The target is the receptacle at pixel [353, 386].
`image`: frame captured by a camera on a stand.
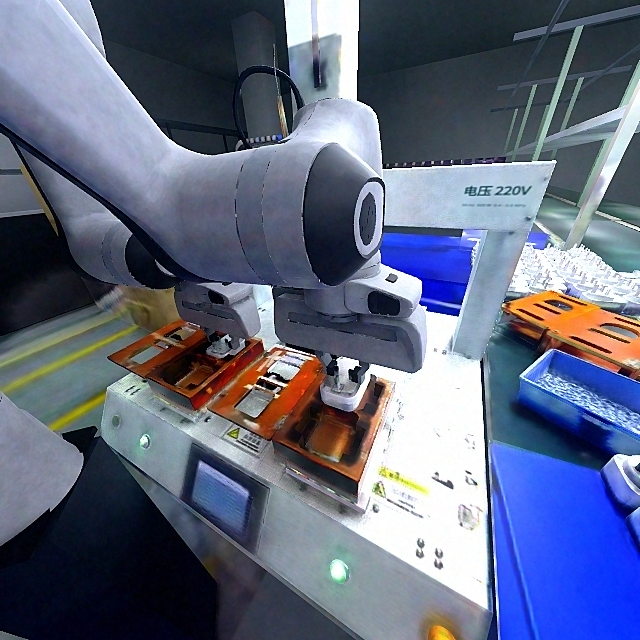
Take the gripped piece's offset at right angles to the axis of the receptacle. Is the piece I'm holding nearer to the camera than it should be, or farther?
It's nearer than it should be.
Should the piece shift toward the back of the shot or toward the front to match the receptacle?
Toward the back
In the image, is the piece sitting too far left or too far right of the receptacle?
Left
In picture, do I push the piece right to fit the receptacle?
Yes
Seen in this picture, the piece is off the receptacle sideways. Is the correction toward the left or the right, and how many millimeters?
Toward the right, 10.5 mm
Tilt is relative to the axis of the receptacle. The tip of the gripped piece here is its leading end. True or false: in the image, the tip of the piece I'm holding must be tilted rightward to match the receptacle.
False
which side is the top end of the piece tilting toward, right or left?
left
